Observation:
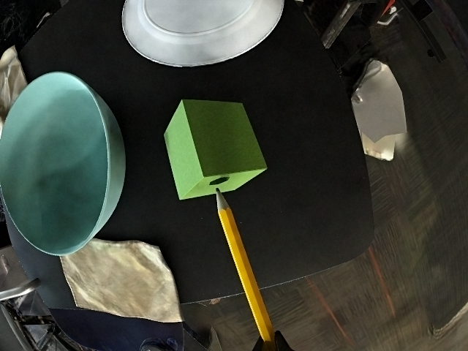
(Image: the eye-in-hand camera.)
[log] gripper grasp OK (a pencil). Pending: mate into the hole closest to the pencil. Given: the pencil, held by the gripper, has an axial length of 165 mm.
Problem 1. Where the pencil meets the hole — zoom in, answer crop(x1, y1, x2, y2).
crop(170, 140, 270, 240)
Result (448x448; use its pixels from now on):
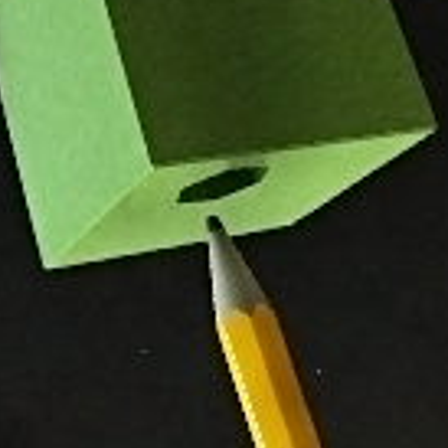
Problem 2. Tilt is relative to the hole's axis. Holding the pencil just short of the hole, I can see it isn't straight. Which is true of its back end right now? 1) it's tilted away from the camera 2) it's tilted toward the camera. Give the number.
2
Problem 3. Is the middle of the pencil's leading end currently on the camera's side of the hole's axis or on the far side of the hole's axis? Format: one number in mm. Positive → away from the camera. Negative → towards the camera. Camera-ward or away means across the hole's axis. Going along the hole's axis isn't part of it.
-2
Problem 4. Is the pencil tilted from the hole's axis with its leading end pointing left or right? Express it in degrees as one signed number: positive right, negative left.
-0.8
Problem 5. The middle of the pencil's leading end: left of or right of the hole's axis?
Left
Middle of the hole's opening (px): [222, 185]
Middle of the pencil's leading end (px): [211, 216]
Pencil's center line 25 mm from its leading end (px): [270, 394]
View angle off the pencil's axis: 71.8°
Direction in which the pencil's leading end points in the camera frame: [-0.32, -0.89, 0.34]
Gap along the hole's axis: 4 mm
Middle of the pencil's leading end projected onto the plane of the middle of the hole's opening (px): [202, 187]
